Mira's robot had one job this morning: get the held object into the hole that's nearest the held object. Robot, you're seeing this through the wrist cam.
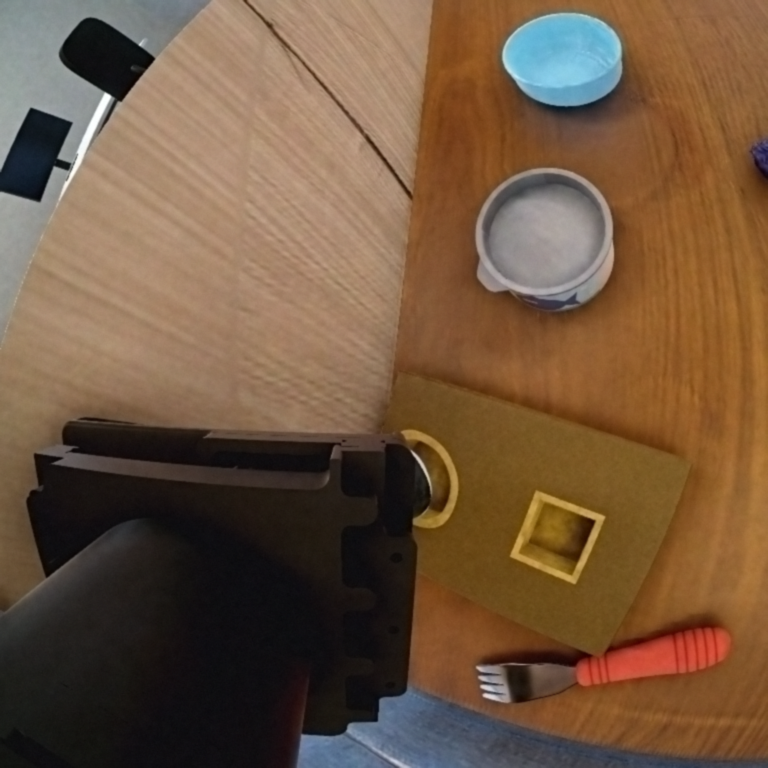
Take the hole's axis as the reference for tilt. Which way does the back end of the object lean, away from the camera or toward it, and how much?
Away from the camera, 18 degrees.
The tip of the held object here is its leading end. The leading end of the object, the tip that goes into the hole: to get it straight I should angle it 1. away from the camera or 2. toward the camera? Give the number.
1
